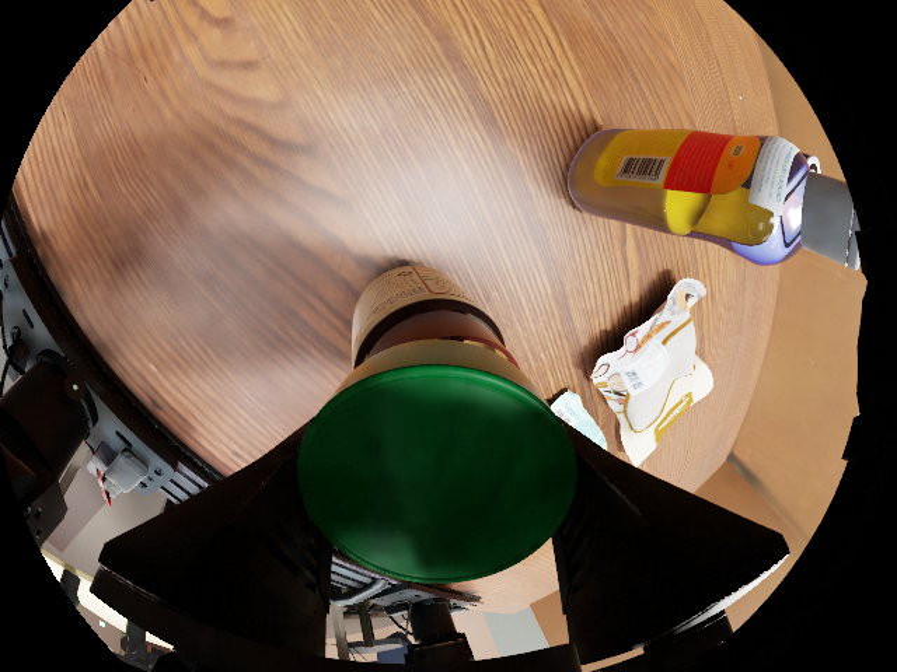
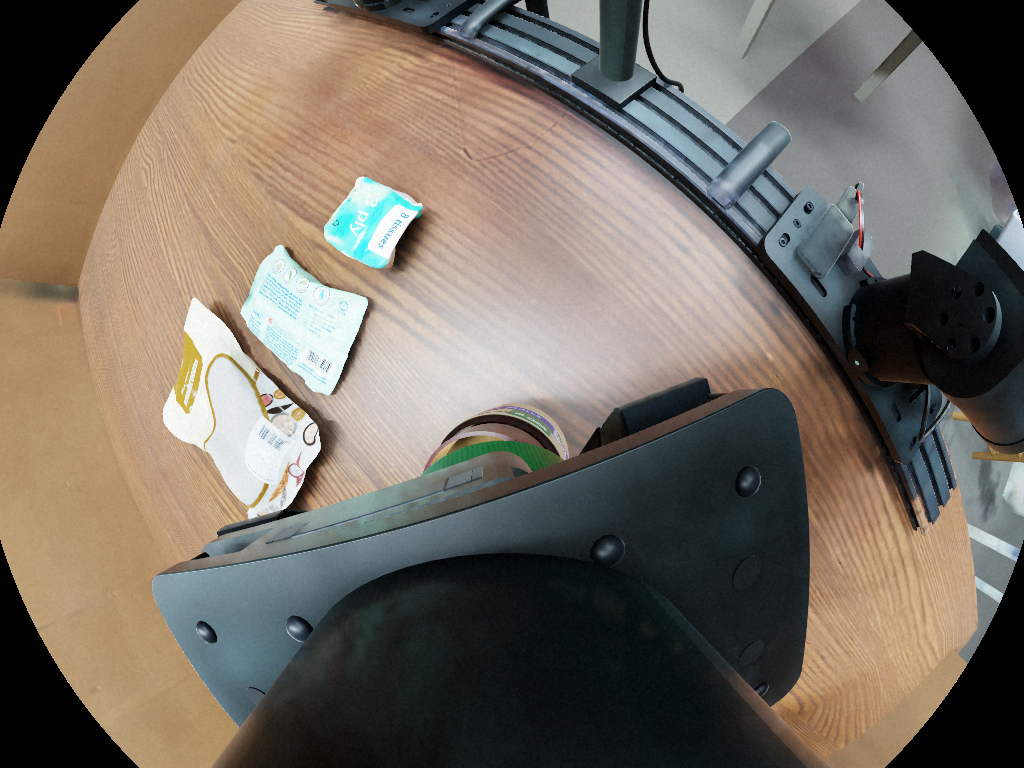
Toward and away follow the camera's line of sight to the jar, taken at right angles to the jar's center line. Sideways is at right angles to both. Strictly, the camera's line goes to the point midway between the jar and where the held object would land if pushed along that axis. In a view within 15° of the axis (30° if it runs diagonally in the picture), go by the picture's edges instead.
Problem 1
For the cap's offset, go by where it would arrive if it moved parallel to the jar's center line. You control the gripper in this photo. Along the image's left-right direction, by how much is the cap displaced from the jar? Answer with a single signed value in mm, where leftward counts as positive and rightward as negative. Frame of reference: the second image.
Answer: -10 mm
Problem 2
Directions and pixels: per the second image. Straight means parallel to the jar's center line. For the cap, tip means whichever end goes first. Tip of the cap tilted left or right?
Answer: Left
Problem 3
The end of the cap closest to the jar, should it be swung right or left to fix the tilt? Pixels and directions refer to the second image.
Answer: It should be swung right.
